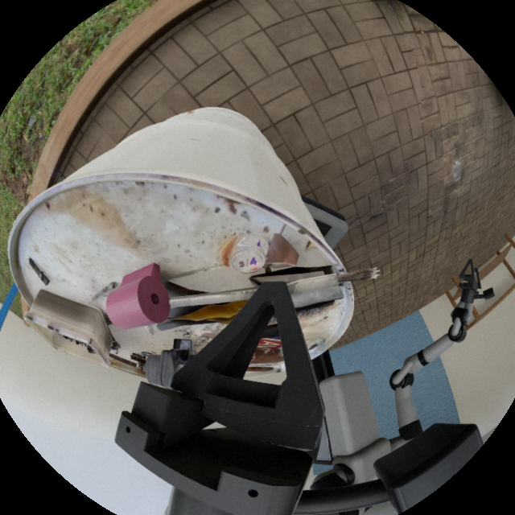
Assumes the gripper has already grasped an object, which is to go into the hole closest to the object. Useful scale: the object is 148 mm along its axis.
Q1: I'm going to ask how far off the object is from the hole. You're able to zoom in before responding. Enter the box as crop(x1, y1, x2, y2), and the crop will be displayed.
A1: crop(120, 250, 220, 350)
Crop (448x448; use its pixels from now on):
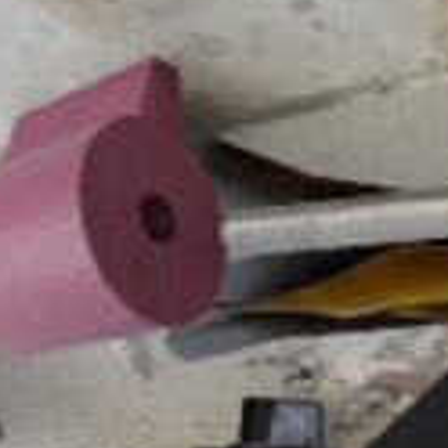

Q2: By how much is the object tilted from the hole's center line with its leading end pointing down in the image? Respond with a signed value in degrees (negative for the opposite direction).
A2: -9

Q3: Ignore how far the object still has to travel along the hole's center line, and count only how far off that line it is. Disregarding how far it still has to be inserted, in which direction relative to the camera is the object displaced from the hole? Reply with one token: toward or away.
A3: toward

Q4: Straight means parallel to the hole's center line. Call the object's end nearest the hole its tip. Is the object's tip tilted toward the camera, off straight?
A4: No.

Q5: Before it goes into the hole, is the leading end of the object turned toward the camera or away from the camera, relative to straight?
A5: away

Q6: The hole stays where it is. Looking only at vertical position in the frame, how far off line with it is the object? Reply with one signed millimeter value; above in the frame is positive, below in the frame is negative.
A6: -6 mm

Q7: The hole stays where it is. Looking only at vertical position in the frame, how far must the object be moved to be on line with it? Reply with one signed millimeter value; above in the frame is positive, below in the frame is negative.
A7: +6 mm
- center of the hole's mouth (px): (158, 218)
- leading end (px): (230, 233)
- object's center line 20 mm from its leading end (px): (323, 225)
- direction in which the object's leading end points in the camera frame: [-0.96, 0.17, 0.24]
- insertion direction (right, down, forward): [-0.93, 0.32, 0.19]
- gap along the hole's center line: 20 mm
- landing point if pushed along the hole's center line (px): (153, 255)
